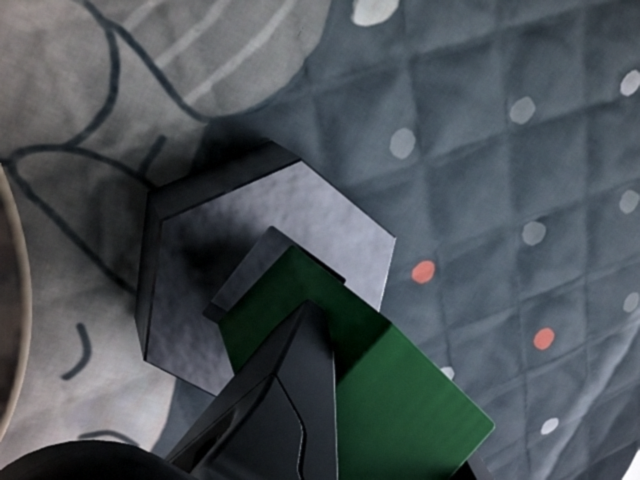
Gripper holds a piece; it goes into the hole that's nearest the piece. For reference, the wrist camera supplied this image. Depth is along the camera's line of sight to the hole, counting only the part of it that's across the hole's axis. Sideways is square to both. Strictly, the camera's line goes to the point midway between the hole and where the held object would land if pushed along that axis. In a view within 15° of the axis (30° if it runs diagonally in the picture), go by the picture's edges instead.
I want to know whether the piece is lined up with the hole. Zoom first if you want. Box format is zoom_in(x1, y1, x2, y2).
zoom_in(120, 90, 510, 480)
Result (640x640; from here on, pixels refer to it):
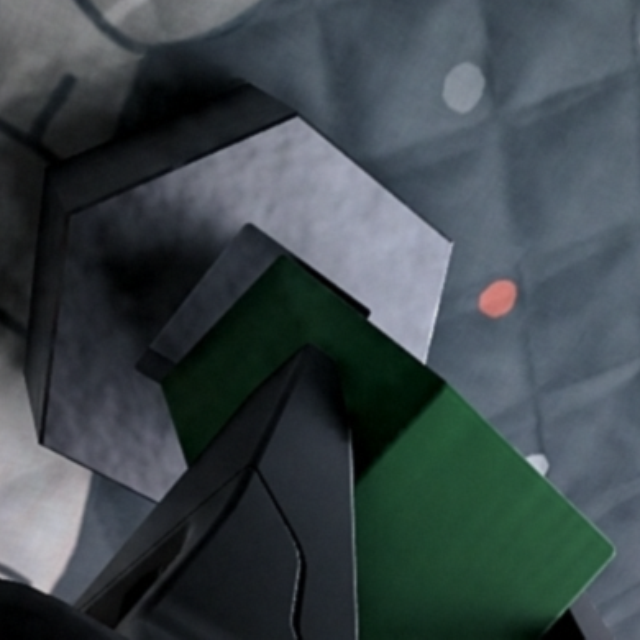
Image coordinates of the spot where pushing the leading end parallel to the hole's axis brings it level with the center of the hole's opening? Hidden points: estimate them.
(268, 355)
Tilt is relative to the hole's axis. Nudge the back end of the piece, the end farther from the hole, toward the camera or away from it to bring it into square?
Away from it
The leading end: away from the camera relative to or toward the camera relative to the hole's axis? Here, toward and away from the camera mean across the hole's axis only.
away
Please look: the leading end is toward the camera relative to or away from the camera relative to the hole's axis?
away
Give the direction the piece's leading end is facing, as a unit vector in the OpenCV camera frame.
[-0.26, -0.17, 0.95]
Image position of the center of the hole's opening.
(257, 338)
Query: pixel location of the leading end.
(280, 371)
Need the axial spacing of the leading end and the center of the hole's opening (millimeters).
6.3
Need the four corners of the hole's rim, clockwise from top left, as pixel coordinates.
(247, 220), (373, 311), (267, 446), (132, 368)
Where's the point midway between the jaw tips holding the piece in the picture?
(380, 448)
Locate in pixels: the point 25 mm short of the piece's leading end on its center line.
(320, 424)
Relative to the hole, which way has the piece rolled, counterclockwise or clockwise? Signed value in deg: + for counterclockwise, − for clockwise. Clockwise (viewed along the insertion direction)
-7.2
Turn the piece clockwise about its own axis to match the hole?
no
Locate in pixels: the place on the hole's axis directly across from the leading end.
(269, 355)
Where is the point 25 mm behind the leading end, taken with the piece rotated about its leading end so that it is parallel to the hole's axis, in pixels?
(339, 450)
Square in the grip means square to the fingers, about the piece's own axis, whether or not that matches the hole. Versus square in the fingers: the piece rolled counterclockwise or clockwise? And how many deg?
5.6° clockwise
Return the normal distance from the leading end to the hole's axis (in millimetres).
3.8
